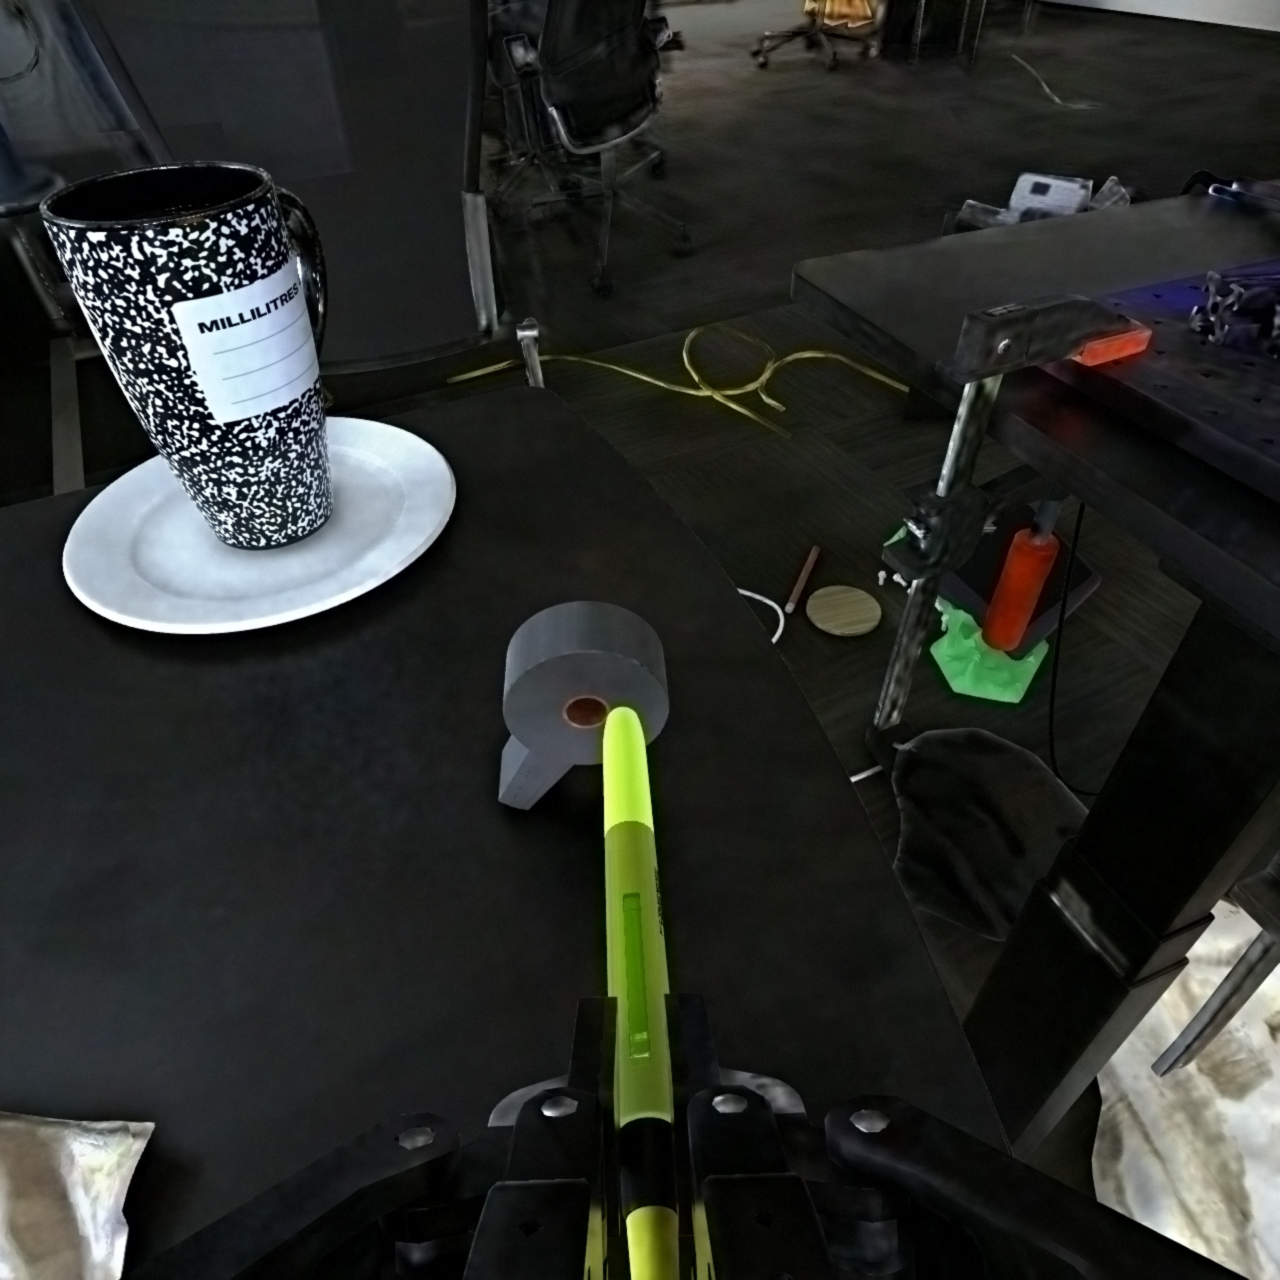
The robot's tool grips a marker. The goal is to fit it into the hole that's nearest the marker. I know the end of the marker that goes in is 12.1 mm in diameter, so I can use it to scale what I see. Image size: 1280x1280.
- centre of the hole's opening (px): [586, 712]
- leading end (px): [622, 717]
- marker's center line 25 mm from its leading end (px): [625, 771]
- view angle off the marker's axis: 36°
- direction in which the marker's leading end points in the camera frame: [-0.05, -0.52, 0.85]
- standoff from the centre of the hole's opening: 17.8 mm
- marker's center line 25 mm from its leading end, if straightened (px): [626, 783]
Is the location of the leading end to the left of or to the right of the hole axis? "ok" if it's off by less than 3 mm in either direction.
right
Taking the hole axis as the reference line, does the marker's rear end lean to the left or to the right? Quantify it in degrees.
0°
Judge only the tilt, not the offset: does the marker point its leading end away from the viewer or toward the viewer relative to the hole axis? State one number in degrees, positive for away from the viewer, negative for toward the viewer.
11
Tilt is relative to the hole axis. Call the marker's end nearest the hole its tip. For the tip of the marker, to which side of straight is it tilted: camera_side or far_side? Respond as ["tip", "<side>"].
["tip", "far_side"]
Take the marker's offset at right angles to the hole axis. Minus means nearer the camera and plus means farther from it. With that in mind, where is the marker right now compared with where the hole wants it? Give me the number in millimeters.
-16.0 mm
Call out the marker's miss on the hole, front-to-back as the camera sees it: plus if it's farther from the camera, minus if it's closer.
-16.0 mm
